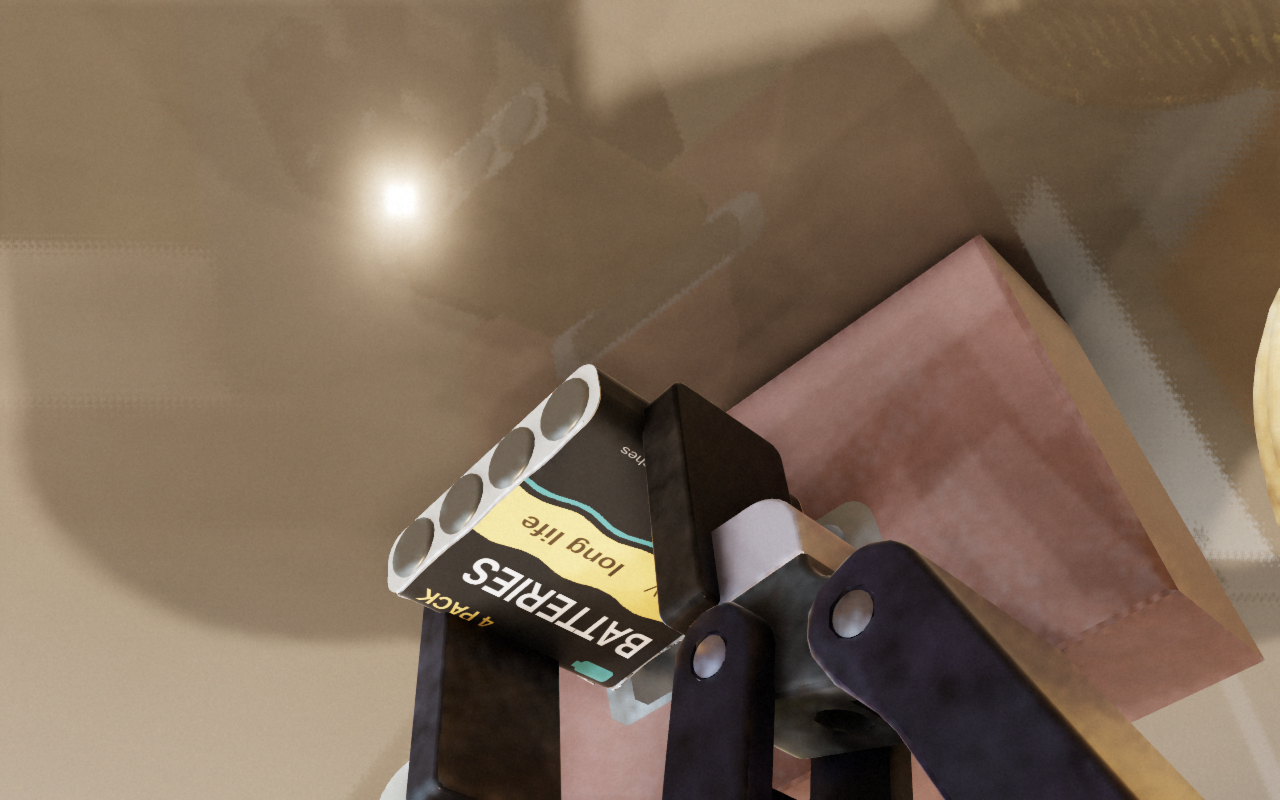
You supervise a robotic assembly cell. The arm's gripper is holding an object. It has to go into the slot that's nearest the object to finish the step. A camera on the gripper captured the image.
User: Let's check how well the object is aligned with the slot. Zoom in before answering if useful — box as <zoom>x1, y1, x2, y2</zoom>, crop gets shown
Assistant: <zoom>340, 220, 920, 800</zoom>
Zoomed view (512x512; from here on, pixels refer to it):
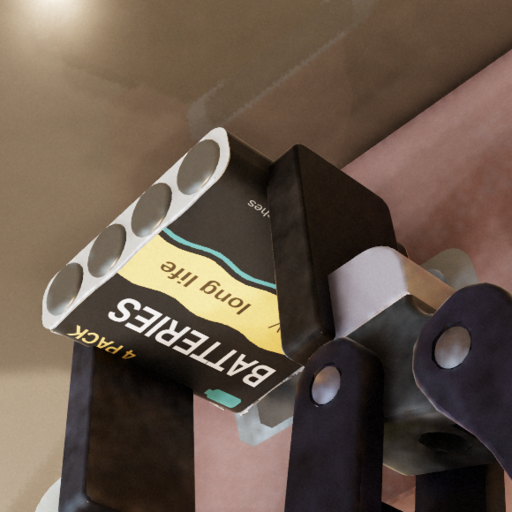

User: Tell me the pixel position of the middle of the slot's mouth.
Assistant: (348, 350)

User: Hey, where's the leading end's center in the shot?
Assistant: (317, 333)

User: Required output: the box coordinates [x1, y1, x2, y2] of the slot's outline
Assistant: [251, 261, 459, 433]

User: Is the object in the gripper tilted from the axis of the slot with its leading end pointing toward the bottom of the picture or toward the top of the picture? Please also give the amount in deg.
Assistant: Down, 2°

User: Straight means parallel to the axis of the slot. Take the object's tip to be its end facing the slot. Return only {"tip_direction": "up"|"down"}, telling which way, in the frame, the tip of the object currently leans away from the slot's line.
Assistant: {"tip_direction": "down"}

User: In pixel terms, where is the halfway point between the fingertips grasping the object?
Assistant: (230, 271)

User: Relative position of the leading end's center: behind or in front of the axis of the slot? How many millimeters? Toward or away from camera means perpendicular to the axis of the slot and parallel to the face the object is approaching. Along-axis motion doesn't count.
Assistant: In front, 0.2 mm

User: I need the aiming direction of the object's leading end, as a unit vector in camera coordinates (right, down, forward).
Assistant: [0.71, 0.46, 0.53]

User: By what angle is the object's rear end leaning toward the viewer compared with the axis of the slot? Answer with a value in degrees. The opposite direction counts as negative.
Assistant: -7

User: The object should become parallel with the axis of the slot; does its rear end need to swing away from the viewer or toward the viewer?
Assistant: Toward

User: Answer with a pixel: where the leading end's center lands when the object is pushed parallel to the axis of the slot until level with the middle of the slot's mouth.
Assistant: (349, 348)

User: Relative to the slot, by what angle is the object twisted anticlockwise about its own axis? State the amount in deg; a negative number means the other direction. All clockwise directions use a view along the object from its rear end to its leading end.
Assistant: +4

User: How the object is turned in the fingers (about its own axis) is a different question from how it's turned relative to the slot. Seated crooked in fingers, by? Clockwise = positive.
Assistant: -2°

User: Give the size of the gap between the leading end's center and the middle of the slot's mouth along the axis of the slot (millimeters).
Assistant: 9.4 mm

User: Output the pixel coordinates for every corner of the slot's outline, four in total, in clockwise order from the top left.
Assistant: (251, 377), (439, 261), (459, 318), (262, 433)

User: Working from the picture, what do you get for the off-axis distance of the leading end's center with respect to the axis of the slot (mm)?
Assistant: 0.5 mm

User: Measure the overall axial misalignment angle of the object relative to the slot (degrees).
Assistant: 7°
